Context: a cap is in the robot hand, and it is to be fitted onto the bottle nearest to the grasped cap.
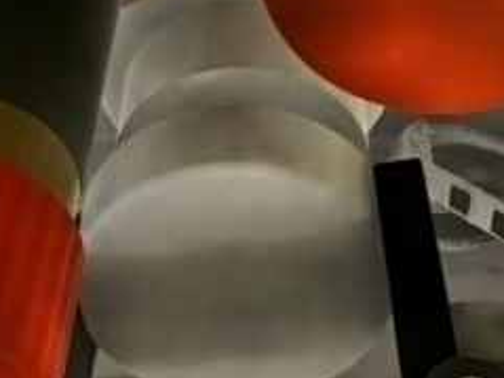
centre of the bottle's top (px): x=242, y=168
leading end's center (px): x=236, y=227
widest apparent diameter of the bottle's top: 257 px
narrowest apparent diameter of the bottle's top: 188 px
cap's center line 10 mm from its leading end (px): x=235, y=274
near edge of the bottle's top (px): x=244, y=67
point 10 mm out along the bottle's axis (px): x=241, y=214
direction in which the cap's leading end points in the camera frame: [-0.02, -0.48, 0.88]
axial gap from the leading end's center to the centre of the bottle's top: 10.3 mm
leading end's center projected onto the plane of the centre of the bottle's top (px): x=238, y=179
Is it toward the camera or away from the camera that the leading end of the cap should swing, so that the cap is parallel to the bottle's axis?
toward
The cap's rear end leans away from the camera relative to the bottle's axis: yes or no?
no
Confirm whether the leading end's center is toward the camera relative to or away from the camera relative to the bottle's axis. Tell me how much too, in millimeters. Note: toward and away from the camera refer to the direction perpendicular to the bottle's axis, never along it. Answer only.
away, 2.4 mm
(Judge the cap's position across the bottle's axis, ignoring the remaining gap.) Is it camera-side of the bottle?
No.
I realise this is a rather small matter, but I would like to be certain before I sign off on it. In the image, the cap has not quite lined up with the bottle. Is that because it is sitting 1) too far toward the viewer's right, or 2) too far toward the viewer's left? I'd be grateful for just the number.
2
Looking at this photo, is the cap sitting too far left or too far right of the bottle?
It's sitting too far left.
